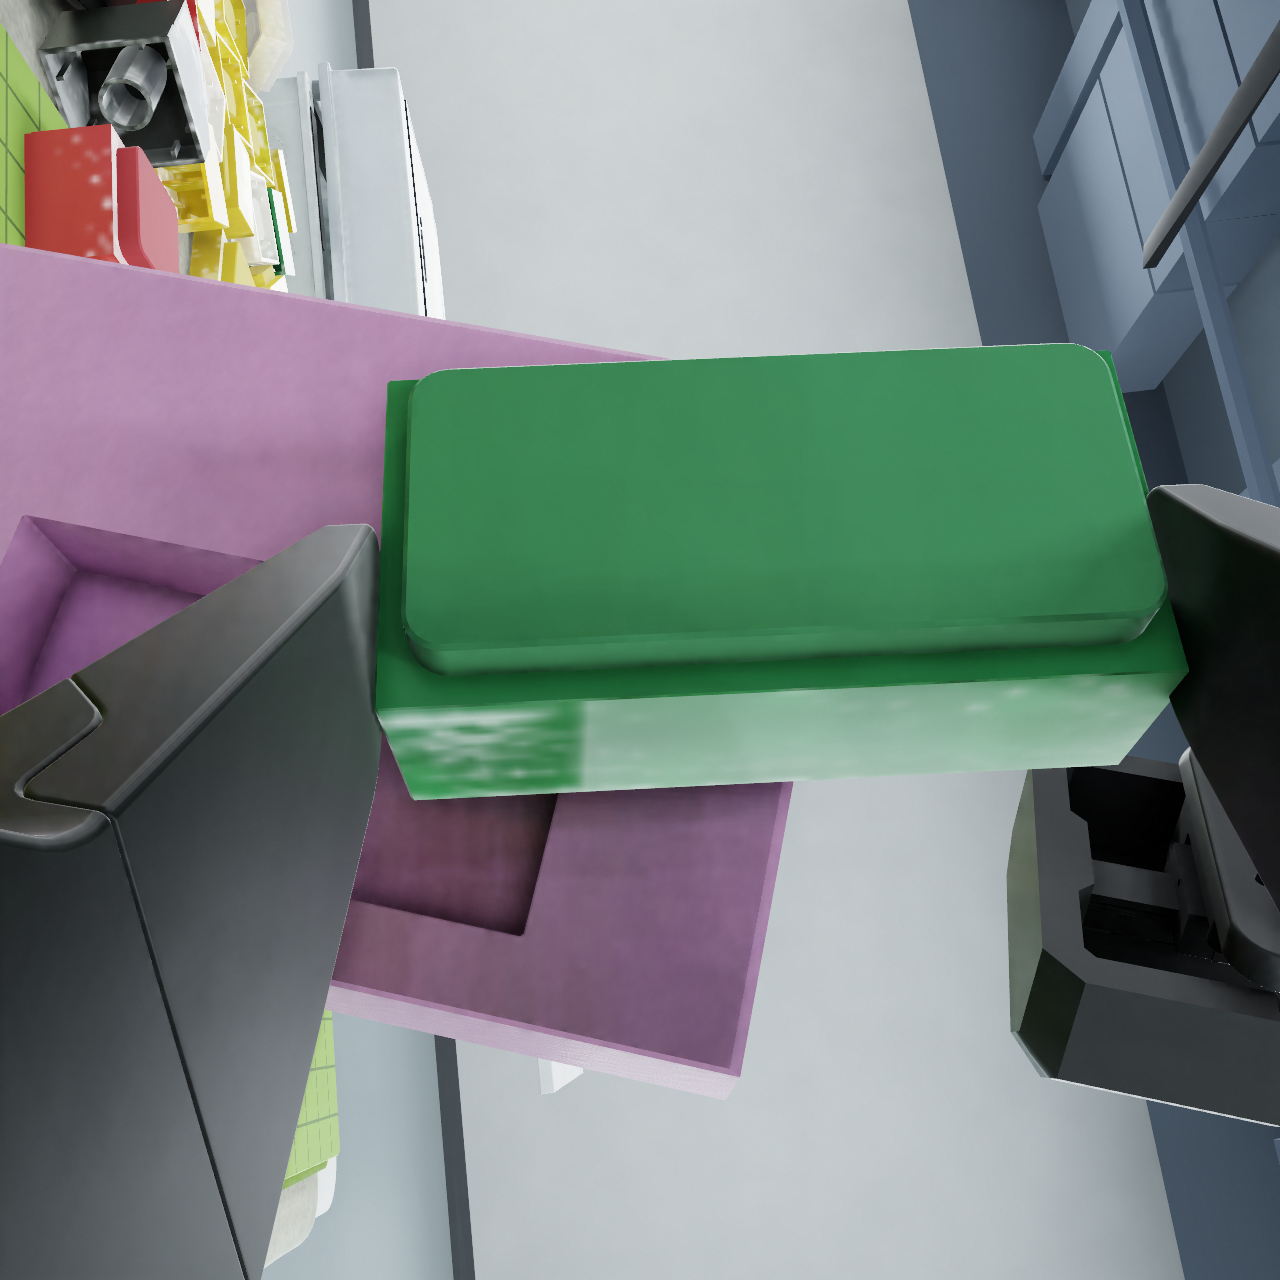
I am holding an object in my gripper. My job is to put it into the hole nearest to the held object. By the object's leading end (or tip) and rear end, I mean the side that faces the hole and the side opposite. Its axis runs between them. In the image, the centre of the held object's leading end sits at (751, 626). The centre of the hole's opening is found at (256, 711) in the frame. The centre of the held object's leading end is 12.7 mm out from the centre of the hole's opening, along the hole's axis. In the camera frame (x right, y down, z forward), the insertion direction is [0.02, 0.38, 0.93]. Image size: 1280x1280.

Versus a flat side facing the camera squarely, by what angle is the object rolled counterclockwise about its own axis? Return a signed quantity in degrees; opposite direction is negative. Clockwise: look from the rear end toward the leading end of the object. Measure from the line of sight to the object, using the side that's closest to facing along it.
13
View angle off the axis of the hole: 25 degrees
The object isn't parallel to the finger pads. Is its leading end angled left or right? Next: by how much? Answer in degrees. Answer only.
0 degrees
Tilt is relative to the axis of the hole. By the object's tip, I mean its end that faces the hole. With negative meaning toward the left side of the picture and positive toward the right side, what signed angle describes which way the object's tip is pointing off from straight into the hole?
-3°
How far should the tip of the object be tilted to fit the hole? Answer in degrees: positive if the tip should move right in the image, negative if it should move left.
+3°
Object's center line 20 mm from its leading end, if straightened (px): (766, 531)
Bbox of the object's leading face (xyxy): [411, 473, 1120, 801]
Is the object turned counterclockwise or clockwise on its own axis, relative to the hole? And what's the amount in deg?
Counterclockwise, 15 degrees
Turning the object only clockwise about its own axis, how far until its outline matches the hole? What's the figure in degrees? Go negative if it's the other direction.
15
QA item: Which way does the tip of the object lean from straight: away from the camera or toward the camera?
The tip leans 5° toward the camera.
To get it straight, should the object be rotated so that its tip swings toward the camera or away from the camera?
Away from the camera
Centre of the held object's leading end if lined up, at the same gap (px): (218, 667)
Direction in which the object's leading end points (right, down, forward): [0.00, 0.47, 0.89]
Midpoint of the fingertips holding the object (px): (738, 568)
